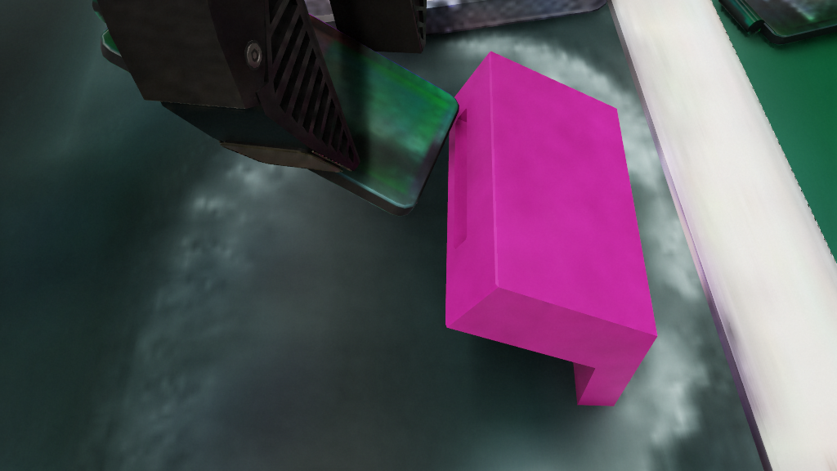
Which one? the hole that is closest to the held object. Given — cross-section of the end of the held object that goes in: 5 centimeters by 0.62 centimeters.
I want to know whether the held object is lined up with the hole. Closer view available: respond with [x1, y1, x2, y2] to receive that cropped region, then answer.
[260, 30, 530, 300]
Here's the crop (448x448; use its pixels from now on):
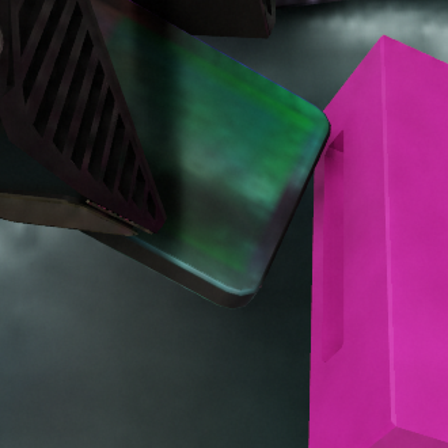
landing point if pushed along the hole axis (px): [336, 229]
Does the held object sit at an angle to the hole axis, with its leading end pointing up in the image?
no
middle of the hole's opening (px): [333, 240]
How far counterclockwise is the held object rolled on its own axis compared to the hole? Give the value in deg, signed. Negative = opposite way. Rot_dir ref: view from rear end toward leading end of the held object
-3
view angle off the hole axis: 67°
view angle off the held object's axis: 85°
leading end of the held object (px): [293, 213]
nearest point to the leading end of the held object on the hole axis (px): [289, 223]
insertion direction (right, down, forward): [0.89, 0.29, 0.36]
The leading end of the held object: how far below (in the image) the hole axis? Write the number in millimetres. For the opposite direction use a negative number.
-2
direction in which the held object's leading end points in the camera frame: [0.87, 0.47, 0.12]
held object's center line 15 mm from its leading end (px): [220, 172]
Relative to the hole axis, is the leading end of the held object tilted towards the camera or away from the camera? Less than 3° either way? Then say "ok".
towards
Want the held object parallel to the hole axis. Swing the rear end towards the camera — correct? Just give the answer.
yes
